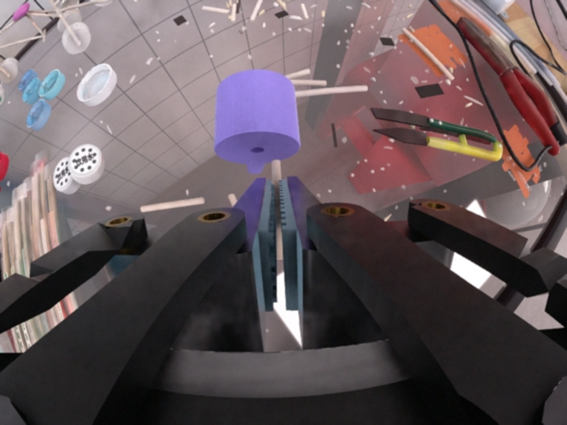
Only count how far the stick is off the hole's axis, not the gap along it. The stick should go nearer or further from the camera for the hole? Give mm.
Further, 3.4 mm.
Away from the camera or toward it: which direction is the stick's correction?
Away from the camera.
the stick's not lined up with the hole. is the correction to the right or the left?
to the left
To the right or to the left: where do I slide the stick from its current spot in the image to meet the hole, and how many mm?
To the left, 8.7 mm
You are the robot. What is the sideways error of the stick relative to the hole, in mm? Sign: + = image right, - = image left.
+8.7 mm
